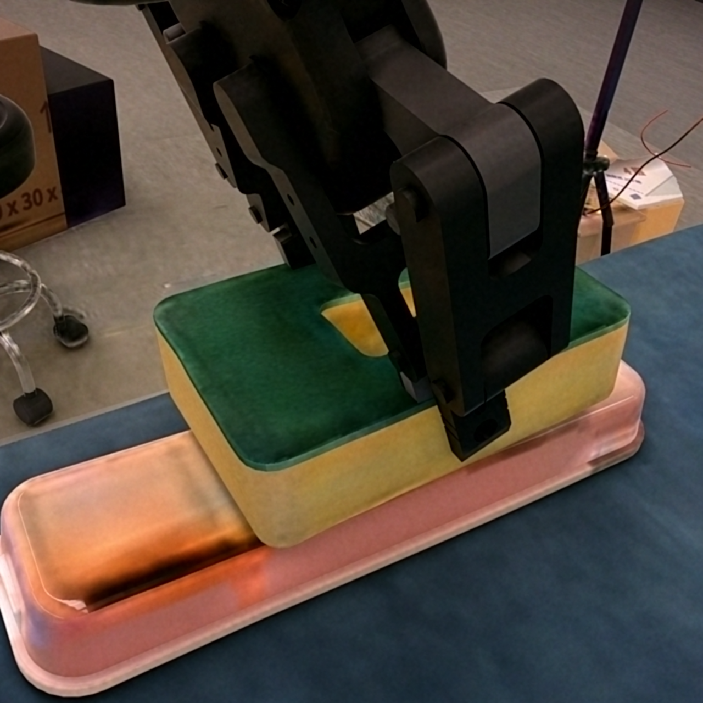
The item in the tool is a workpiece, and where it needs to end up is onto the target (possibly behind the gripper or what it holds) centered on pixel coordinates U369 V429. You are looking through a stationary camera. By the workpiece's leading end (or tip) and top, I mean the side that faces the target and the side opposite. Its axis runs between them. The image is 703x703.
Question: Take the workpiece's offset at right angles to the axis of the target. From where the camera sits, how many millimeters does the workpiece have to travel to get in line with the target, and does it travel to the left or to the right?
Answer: 3.8 mm, to the left
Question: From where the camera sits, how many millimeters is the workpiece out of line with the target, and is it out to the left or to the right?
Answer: 3.8 mm, to the right
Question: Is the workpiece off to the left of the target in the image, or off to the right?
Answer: It's off to the right.
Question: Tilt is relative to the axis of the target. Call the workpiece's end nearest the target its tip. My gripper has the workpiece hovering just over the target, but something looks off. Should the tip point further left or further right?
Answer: Further left.
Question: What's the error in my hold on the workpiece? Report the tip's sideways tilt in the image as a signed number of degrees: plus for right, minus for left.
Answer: 6.7°
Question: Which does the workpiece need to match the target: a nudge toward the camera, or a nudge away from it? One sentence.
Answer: It needs a nudge toward the camera.
